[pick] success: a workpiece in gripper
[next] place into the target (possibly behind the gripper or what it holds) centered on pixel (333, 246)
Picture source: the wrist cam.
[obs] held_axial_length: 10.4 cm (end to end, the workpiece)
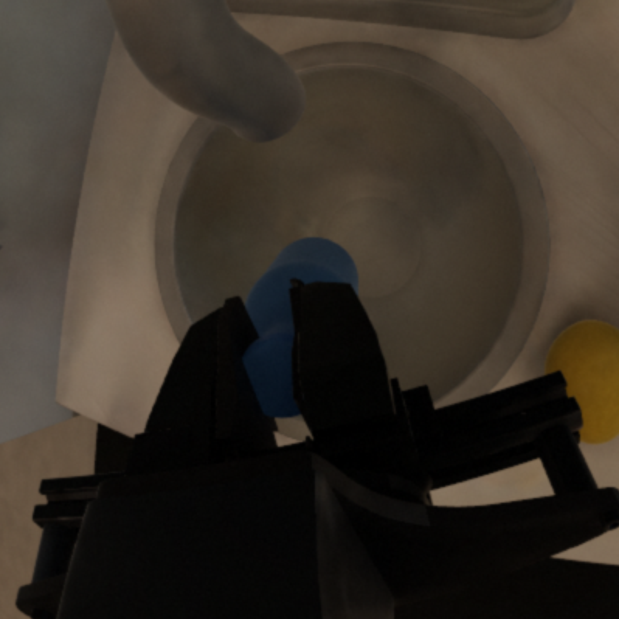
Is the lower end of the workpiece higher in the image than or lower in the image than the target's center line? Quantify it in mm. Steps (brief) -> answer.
Leading end at (314, 279), target at (333, 246)
Gap along the axis ≈ 7.1 mm
Pushed straight in, it lands at (320, 278)
Its miss has a component of 29.5 px down in the image
Scale that way ≈ 2.63 px/mm
Offset = 29.5 / 2.63 = 11.2 mm
Answer: Lower, 11.2 mm
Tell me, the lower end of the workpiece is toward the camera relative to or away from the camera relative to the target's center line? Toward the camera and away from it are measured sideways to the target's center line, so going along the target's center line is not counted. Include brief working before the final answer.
Leading end at (314, 279), target at (333, 246)
Gap along the axis ≈ 7.1 mm
Pushed straight in, it lands at (320, 278)
Its miss has a component of 18.8 px away from the camera
Scale that way ≈ 2.53 px/mm
Offset = 18.8 / 2.53 = 7.4 mm
Answer: Away
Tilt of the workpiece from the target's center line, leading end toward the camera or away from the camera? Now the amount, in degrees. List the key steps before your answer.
Leading end at (314, 279)
50 mm back along its center line: (302, 313)
If it were straight, that would be at (262, 292)
The difference has a component of 34.4 px toward the camera
At about 3.24 px/mm, that's 34.4 / 3.24 = 10.6 mm
Its tail end leans asin(10.6 / 50) = 12° that way, so its leading end points away from the camera
Answer: Away, 12°
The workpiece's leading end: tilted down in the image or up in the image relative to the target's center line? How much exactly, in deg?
Up, 9°
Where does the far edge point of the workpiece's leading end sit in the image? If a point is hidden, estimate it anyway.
(272, 288)
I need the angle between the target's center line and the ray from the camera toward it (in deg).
16°
